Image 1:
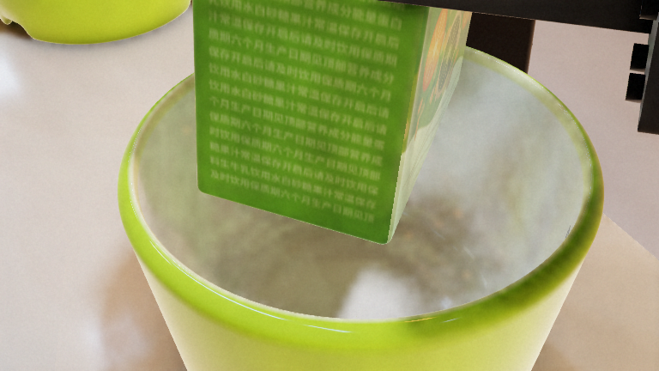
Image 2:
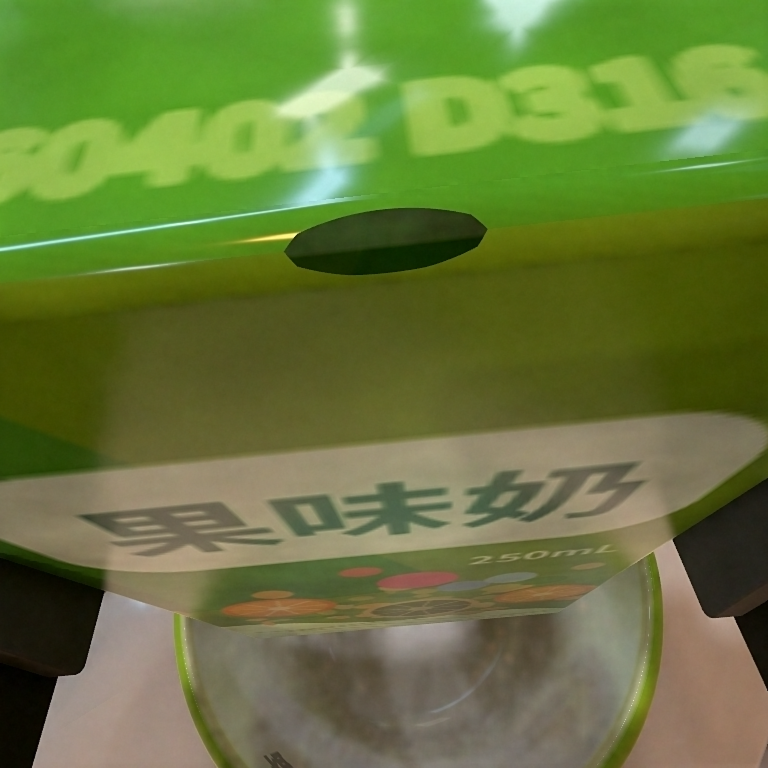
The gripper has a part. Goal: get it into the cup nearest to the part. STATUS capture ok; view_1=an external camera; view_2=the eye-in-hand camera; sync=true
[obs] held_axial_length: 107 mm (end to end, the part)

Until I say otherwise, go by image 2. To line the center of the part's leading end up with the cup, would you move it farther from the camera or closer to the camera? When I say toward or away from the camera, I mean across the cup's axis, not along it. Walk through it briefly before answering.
Image 2: bottom at (398,526), cup at (405,551)
Image 1: bottom at (339,132), cup at (359,148)
Let g be the gap along the axis, d the offset away from image 2's camera, and s the offset to the right in image 2
s ≈ -0.2 mm
In image 2 it looks 5.6 mm out along the axis: 0.31 g + 0.95 d = 5.6
In image 1 it looks 3.5 mm out along the axis: 0.79 g + 0.08 d + 0.61 s = 3.5
Solving: g = 4.1 mm, d = 4.5 mm
Answer: Closer
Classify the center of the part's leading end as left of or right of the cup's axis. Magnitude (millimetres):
0.2 mm left
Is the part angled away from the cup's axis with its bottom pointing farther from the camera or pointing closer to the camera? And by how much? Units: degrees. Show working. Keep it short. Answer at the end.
Bottom at (398,526)
50 mm back along its center line: (379,432)
If it were straight, that would be at (368,409)
The difference has a component of 24.9 px closer to the camera
At about 5.7 px/mm, that's 24.9 / 5.7 = 4.4 mm
Its top leans asin(4.4 / 50) = 5° that way, so its bottom points farther from the camera
Answer: 5° farther
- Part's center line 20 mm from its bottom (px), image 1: (346,58)
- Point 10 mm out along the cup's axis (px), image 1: (359,113)
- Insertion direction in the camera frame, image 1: [0.01, 0.76, 0.65]
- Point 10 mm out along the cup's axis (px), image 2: (401,536)
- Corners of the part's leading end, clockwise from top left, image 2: (262,455), (521,430), (563,612), (252,640)
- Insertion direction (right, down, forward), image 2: [0.11, 0.58, 0.81]
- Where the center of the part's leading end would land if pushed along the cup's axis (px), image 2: (399,532)
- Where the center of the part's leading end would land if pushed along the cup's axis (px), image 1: (339,147)
